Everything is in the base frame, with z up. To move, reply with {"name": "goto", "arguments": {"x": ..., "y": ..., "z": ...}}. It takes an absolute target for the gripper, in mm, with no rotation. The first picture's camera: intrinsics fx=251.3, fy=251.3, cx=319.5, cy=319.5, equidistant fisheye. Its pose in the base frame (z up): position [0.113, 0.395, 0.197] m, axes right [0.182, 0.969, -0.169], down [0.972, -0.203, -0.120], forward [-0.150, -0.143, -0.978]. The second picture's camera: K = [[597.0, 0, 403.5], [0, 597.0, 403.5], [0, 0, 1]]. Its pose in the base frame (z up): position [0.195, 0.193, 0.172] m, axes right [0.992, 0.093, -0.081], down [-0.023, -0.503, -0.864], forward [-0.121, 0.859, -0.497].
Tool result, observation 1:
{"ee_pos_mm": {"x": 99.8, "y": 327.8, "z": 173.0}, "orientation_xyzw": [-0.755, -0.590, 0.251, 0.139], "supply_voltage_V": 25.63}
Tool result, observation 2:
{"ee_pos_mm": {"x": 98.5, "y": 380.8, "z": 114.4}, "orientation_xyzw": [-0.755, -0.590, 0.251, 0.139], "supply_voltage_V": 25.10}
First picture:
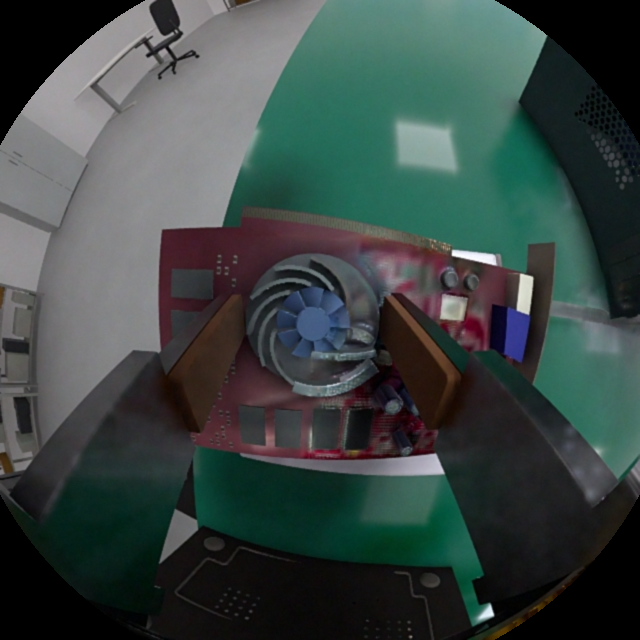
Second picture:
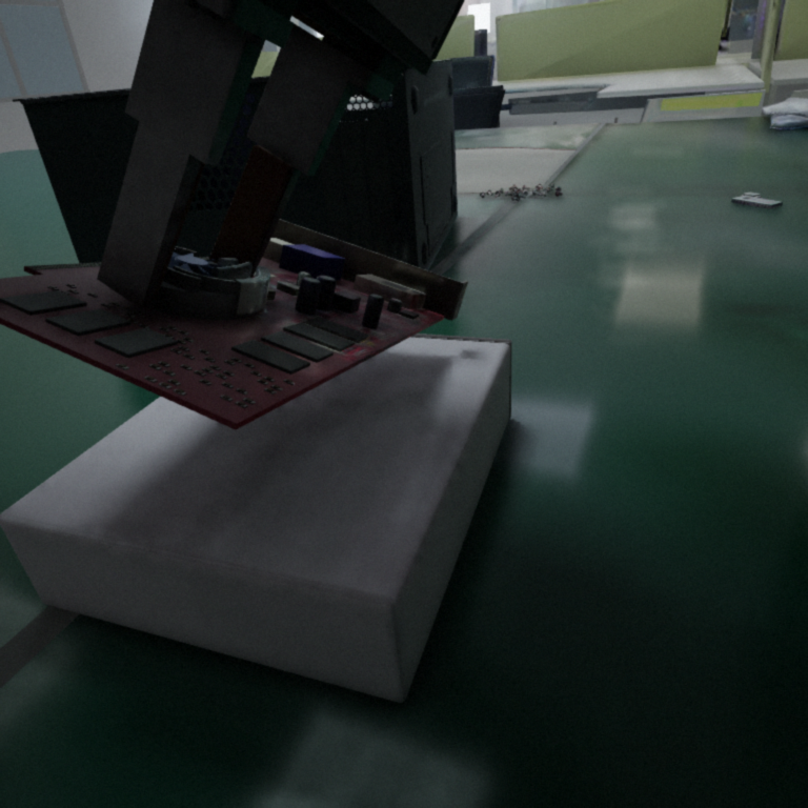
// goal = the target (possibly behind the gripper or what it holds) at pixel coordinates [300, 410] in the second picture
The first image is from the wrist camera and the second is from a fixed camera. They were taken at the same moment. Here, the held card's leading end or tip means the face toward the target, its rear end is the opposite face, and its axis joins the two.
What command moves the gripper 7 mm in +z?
{"name": "goto", "arguments": {"x": 98.5, "y": 380.8, "z": 121.4}}
